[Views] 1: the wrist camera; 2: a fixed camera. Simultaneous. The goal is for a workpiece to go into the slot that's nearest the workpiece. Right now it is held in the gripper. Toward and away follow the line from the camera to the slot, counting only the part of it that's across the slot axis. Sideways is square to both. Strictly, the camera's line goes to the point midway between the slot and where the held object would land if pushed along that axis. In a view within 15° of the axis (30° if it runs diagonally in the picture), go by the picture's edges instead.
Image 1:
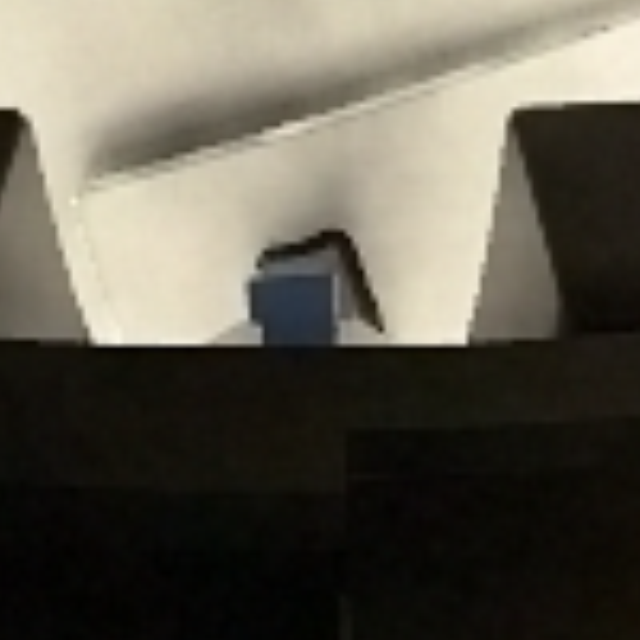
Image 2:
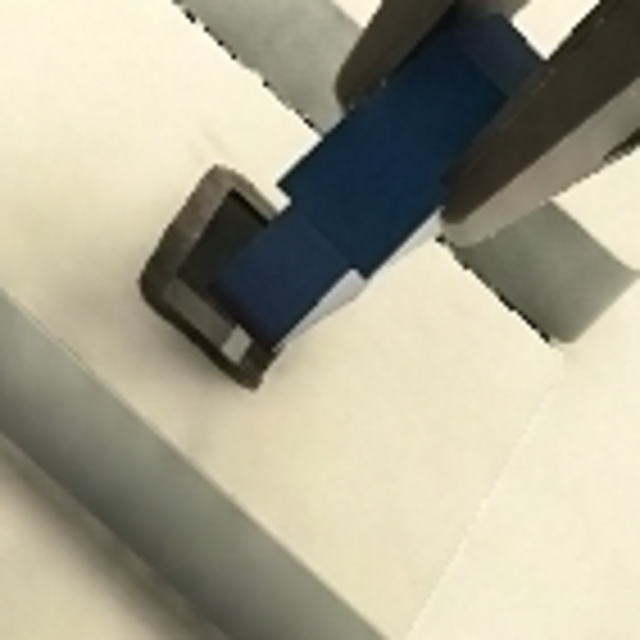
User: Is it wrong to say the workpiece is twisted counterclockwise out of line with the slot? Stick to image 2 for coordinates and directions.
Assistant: Yes
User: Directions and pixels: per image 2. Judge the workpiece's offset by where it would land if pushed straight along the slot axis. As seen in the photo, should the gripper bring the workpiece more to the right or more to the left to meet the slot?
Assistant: It should bring it more to the left.
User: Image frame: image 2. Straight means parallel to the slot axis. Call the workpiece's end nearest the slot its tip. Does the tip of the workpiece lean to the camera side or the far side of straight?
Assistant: It leans to the camera side, by 4°.
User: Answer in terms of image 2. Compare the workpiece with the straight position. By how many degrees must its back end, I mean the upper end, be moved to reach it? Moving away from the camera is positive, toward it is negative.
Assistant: -4°
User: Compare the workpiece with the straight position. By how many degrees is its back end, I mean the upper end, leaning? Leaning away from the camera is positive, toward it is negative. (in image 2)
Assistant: +4°
